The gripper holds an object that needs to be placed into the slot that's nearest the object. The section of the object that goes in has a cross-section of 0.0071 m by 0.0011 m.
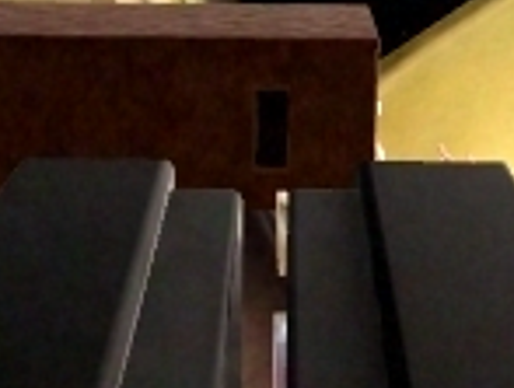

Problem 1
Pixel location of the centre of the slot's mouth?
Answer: (271, 128)
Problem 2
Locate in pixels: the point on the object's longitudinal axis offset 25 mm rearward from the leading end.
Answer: (285, 308)
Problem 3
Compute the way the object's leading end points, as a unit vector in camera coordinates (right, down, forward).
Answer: [-0.02, -0.25, 0.97]
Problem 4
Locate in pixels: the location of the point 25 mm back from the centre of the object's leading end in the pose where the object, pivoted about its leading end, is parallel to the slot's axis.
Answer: (280, 310)
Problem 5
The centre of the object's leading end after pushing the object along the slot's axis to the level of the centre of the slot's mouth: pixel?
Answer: (284, 141)
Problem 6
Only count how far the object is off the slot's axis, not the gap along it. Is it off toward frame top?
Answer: No
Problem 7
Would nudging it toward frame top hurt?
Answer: No
